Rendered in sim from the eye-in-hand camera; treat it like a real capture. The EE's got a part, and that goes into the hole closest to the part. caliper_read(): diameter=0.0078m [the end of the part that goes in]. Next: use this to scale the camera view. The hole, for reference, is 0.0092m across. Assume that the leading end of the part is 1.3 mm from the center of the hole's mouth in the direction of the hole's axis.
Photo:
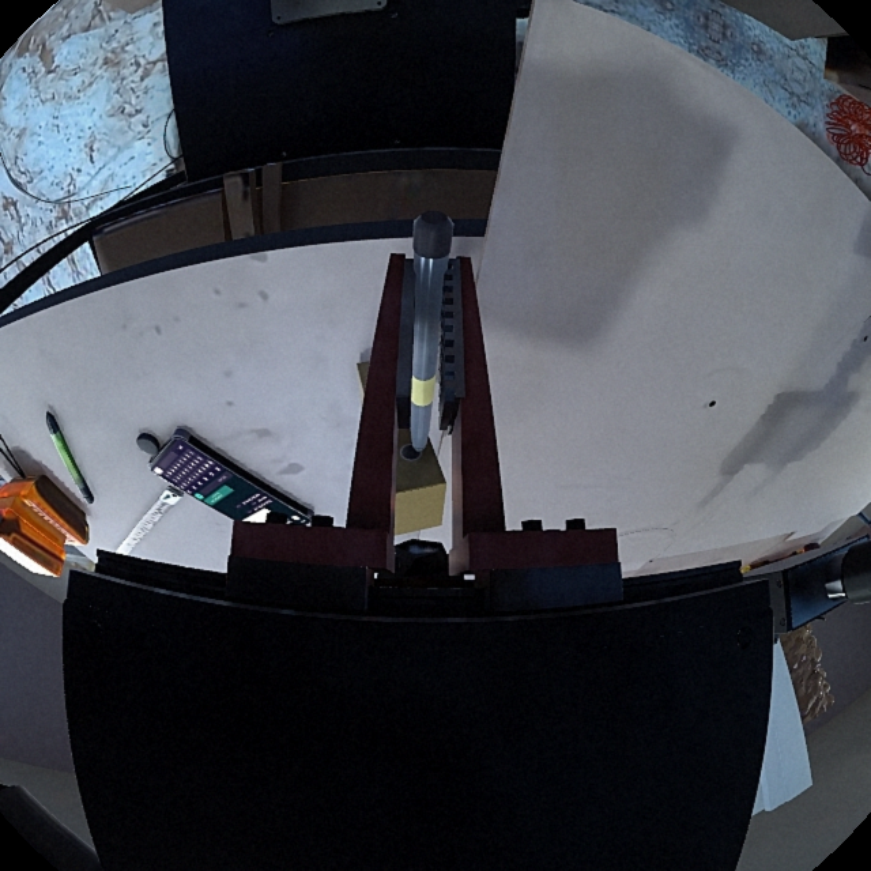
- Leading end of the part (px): (418, 450)
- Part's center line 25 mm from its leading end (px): (420, 427)
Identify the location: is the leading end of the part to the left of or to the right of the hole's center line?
Right
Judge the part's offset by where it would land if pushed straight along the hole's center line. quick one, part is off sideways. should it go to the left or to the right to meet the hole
to the left
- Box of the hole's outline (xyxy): [401, 445, 420, 459]
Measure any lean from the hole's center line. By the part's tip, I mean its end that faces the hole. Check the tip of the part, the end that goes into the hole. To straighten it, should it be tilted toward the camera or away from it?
Toward the camera
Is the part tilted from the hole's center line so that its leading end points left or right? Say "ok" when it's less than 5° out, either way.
ok
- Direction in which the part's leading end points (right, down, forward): [-0.06, 0.43, 0.90]
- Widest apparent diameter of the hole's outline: 19 px
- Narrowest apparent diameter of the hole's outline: 14 px
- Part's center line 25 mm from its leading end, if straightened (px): (419, 414)
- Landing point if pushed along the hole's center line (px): (418, 452)
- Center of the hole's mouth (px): (411, 452)
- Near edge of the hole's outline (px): (410, 459)
